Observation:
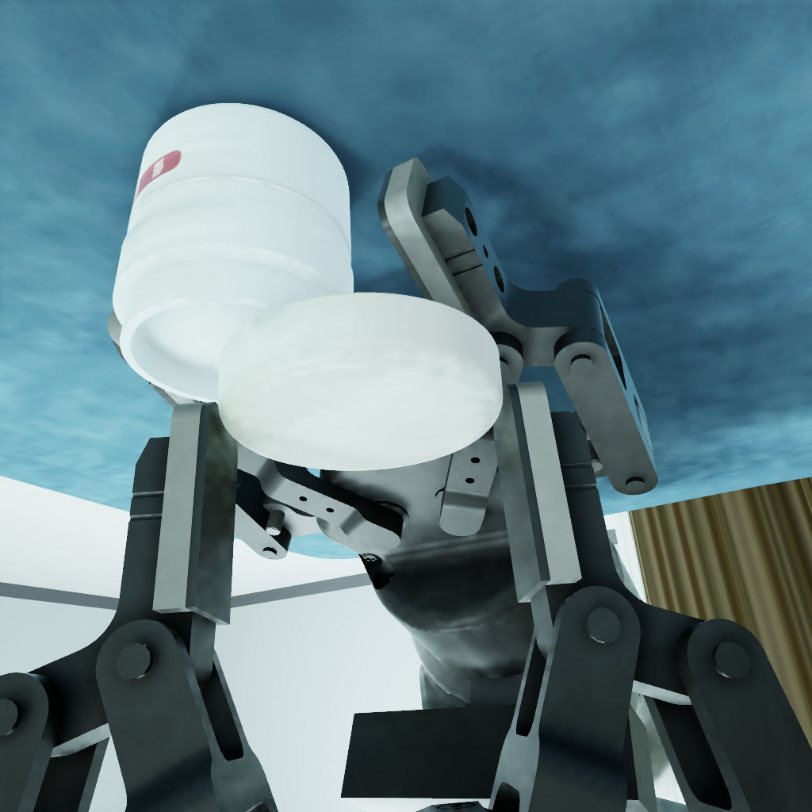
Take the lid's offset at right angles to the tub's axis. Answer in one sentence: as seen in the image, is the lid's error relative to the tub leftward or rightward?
Its error is rightward.

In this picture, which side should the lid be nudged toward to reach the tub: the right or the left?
It should be nudged toward the left.

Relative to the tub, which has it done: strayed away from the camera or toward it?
toward
